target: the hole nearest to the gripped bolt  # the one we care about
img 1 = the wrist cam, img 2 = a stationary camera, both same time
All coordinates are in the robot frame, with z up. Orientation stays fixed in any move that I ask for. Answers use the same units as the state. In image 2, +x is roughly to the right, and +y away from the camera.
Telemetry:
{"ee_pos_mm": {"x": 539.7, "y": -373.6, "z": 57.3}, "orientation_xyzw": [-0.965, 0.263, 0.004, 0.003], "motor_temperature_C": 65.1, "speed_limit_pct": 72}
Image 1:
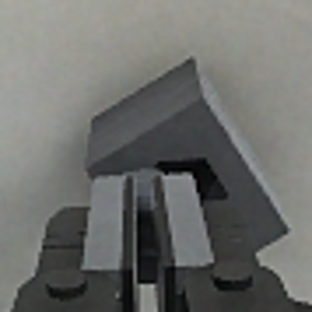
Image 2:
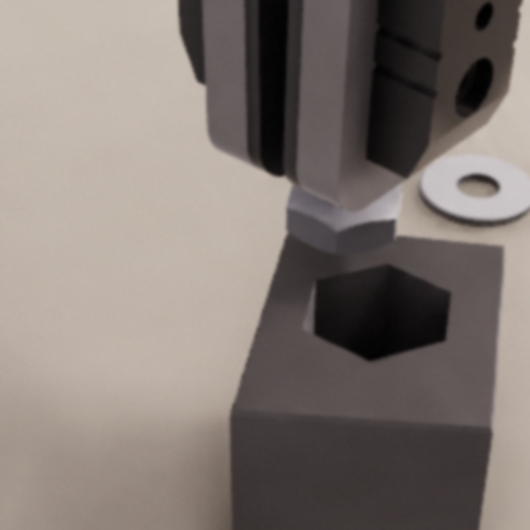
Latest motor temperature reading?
65.1 C
